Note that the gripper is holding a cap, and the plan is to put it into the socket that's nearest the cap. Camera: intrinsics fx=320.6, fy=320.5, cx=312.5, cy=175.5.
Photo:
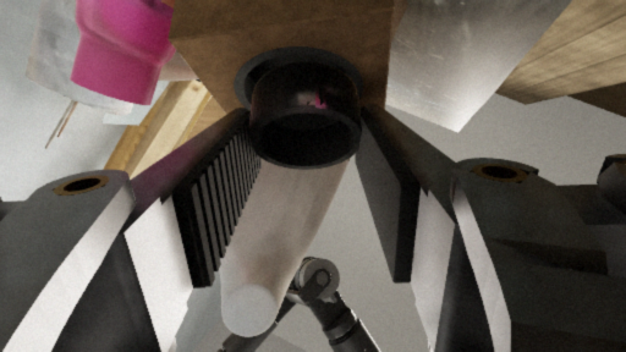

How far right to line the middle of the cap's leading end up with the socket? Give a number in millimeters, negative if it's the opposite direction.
-2.1
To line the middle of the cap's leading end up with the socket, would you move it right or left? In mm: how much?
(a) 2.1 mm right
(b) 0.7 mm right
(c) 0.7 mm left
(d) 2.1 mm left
d
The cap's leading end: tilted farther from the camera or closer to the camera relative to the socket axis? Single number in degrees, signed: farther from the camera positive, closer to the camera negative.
6
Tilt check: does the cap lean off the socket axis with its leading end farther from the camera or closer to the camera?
farther
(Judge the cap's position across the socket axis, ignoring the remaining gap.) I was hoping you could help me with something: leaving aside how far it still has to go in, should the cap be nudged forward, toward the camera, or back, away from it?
back
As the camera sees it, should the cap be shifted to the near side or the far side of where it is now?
the far side
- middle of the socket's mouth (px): (299, 93)
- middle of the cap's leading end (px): (305, 99)
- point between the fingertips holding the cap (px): (307, 137)
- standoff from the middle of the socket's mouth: 3.8 mm
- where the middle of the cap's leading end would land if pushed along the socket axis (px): (305, 89)
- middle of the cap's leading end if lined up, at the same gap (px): (299, 102)
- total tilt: 6°
